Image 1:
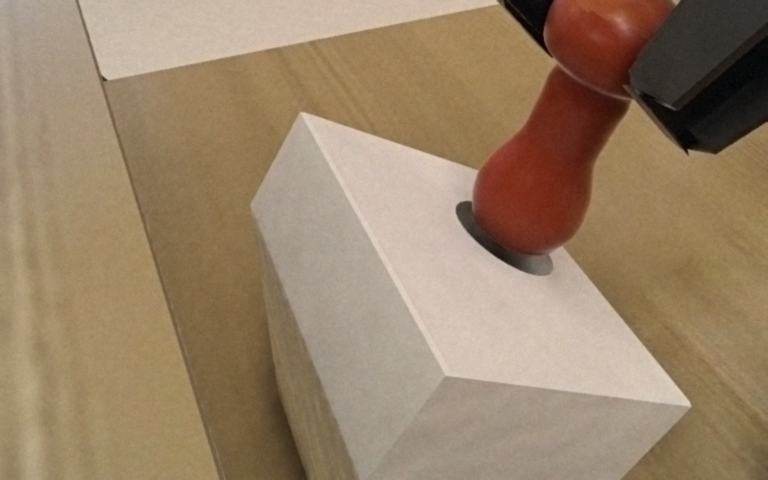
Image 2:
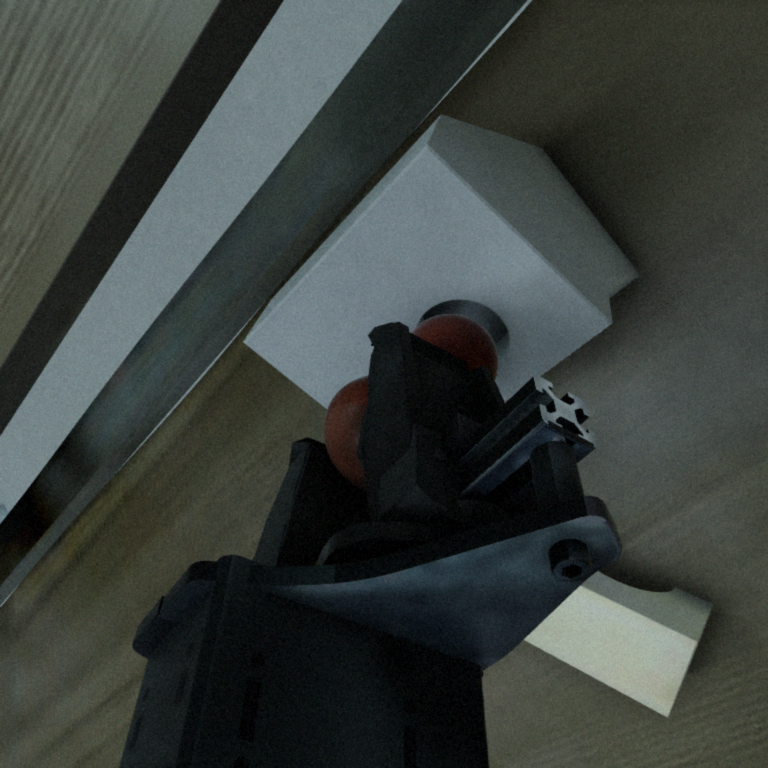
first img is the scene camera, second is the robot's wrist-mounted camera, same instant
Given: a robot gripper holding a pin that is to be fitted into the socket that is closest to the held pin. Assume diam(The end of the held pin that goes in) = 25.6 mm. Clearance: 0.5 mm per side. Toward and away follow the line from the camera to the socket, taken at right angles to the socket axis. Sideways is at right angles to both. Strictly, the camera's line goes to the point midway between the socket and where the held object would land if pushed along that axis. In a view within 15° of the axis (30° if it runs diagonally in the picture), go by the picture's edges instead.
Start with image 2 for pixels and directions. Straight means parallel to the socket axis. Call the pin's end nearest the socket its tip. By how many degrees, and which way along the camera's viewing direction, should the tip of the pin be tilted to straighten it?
4° toward the camera
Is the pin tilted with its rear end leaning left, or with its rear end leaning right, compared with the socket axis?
Left
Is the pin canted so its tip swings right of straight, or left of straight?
Right
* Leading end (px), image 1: (515, 223)
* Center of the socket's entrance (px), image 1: (504, 237)
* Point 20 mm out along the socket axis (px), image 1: (555, 167)
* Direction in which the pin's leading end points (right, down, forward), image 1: [-0.30, 0.72, 0.62]
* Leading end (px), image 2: (459, 350)
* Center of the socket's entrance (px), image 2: (461, 342)
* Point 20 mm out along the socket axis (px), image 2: (453, 382)
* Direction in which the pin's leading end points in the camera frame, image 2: [0.43, -0.43, 0.79]
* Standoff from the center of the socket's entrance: 4.3 mm
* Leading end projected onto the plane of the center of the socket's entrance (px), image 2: (461, 342)
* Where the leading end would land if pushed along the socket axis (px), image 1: (505, 237)
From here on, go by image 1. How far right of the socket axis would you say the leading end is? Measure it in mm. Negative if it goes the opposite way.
0.2
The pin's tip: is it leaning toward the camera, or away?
away
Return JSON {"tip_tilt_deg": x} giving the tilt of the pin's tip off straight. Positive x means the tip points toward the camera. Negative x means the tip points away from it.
{"tip_tilt_deg": -15}
